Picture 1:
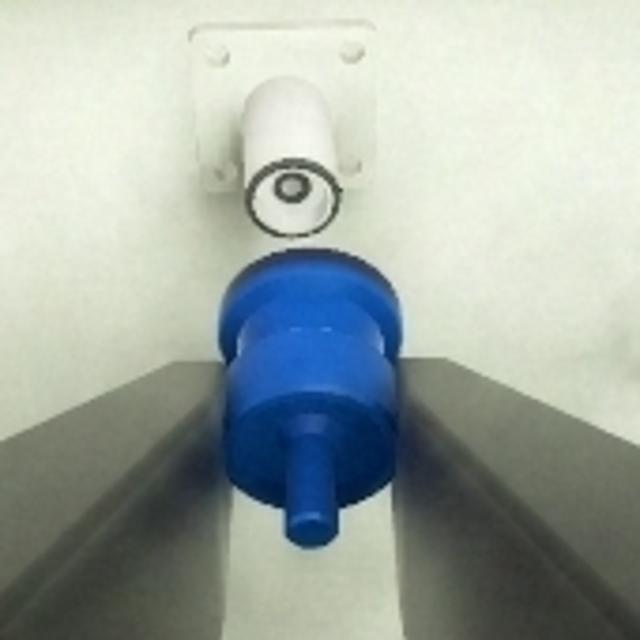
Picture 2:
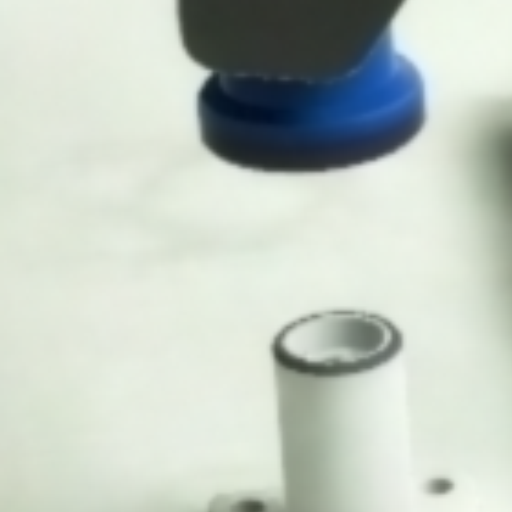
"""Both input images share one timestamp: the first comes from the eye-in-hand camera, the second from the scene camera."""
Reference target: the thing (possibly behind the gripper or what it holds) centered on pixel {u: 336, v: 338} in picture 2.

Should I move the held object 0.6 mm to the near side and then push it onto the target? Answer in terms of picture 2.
No. That move goes the wrong way. Swing the held object's rear end 3° to the near side, pivoting on its leading end. Shift the held object 0.6 mm to the far side. Then push it straight on.
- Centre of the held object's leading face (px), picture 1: [310, 315]
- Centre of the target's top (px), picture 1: [293, 202]
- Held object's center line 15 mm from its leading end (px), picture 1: [311, 455]
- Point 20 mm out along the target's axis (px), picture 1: [306, 353]
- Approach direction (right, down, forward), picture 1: [-0.08, -0.67, 0.74]
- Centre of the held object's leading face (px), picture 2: [314, 131]
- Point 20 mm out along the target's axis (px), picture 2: [315, 54]
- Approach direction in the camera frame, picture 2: [0.03, 0.89, 0.46]
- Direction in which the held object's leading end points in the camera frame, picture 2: [0.05, 0.91, 0.41]
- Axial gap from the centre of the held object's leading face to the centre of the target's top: 15.0 mm
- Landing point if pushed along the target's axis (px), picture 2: [330, 343]
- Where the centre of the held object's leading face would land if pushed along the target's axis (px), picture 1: [300, 206]
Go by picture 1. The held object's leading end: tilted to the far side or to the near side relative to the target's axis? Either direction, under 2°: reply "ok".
ok
